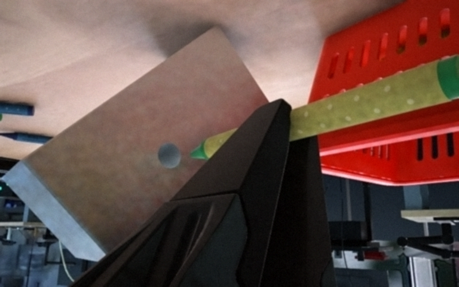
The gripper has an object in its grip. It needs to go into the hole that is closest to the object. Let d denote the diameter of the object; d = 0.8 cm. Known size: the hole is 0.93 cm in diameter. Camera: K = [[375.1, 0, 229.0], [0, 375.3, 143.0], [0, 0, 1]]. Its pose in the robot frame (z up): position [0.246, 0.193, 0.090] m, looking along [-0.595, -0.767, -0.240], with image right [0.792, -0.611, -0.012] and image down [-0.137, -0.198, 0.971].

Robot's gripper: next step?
Move the object 2 mm toward the top of the picture and 7 mm to the near side. Then slide it straight in.
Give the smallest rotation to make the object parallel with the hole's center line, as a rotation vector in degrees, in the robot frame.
[0, 0, 1]
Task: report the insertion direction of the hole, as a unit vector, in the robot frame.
[-0.96, -0.27, 0.00]
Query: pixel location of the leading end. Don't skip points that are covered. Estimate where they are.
(191, 154)
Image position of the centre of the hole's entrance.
(169, 155)
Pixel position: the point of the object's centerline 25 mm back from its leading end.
(233, 142)
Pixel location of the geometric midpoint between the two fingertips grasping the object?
(286, 117)
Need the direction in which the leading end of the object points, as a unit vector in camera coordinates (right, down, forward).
[-0.61, 0.18, 0.77]
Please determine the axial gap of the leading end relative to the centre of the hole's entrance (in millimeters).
4 mm
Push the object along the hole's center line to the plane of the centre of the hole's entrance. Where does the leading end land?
(186, 156)
